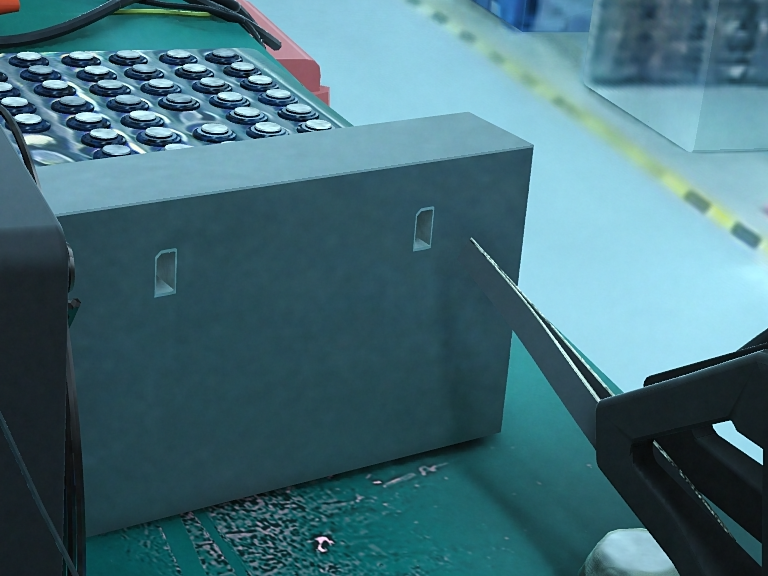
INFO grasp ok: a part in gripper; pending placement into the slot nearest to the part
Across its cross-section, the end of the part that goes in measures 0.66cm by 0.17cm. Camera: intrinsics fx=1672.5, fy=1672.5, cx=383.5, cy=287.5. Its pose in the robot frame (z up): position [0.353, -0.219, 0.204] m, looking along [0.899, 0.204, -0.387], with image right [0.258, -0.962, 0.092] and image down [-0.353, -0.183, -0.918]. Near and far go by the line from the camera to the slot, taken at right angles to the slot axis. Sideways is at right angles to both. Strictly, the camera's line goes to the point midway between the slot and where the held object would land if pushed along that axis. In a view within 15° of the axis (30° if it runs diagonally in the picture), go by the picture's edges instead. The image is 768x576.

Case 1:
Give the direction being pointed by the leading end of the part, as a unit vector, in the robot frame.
[0.61, 0.71, 0.36]
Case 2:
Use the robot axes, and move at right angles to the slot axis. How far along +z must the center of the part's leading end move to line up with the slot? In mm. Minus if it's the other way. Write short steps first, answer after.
Move down in the image ≈ 1.3 mm, along [-0.40, 0.36, -0.84]
Move farther from the camera ≈ 1.0 mm, along [0.62, -0.57, -0.54]
z: 1.3 × -0.84 + 1.0 × -0.54 = -1.6 mm
=> -1.6
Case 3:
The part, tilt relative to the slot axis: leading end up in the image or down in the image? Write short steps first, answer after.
Leading end at (463, 247)
50 mm back along its center line: (585, 403)
If it were straight, that would be at (603, 333)
The difference has a component of 69.8 px down in the image
At about 4.79 px/mm, that's 69.8 / 4.79 = 14.6 mm
Its rear end leans asin(14.6 / 50) = 17° that way, so its leading end points up in the image
=> up
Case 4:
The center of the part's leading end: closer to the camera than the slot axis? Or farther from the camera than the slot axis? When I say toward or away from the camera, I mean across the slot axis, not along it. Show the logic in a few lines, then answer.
Leading end at (463, 247), slot at (423, 228)
Gap along the axis ≈ 16.6 mm
Pushed straight in, it lands at (423, 222)
Its miss has a component of 3.3 px closer to the camera
Scale that way ≈ 3.2 px/mm
Offset = 3.3 / 3.2 = 1.0 mm
=> closer
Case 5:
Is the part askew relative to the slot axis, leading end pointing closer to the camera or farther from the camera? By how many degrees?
closer, 13°
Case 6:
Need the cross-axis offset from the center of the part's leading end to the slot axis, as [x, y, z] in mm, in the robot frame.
[0.1, -0.1, -1.6]
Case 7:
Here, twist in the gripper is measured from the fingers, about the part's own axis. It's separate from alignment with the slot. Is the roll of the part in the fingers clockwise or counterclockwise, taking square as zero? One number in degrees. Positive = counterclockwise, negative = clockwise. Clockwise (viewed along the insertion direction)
-14
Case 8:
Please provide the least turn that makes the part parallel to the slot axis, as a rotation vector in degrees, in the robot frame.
[-16, 14, -1]
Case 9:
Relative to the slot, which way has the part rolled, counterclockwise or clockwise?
clockwise
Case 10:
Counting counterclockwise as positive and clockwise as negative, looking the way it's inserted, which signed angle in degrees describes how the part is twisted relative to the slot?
-15°
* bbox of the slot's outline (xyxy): [414, 209, 432, 248]
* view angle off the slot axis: 41°
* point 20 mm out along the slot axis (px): (472, 259)
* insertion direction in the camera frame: [-0.54, -0.37, 0.76]
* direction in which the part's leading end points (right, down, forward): [-0.49, -0.68, 0.55]
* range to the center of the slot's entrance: 39.6 cm
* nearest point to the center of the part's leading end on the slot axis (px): (463, 253)
